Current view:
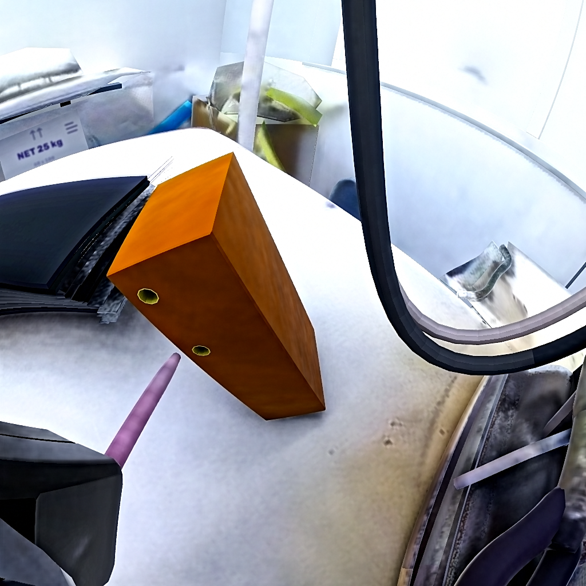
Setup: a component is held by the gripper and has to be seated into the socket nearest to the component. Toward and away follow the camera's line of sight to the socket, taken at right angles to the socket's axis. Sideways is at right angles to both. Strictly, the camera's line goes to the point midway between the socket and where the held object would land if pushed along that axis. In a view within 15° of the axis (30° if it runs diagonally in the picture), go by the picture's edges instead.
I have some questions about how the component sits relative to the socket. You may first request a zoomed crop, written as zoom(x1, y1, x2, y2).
zoom(110, 310, 240, 440)
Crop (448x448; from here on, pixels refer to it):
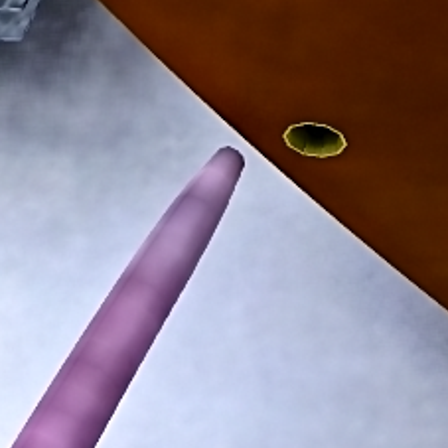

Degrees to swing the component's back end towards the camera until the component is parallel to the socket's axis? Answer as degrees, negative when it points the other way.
-25

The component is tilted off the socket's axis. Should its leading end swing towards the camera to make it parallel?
Yes

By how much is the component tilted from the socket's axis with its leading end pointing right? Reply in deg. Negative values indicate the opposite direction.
13

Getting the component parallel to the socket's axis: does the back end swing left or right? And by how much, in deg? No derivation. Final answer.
Right, 13°

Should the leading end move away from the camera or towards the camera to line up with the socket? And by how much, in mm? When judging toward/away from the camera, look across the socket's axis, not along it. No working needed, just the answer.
0 mm
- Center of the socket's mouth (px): (314,140)
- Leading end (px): (230,159)
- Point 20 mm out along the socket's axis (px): (292,359)
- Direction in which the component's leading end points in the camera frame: [0.00, -0.33, 0.94]
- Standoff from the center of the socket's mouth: 4 mm
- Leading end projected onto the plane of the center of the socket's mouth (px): (236,123)
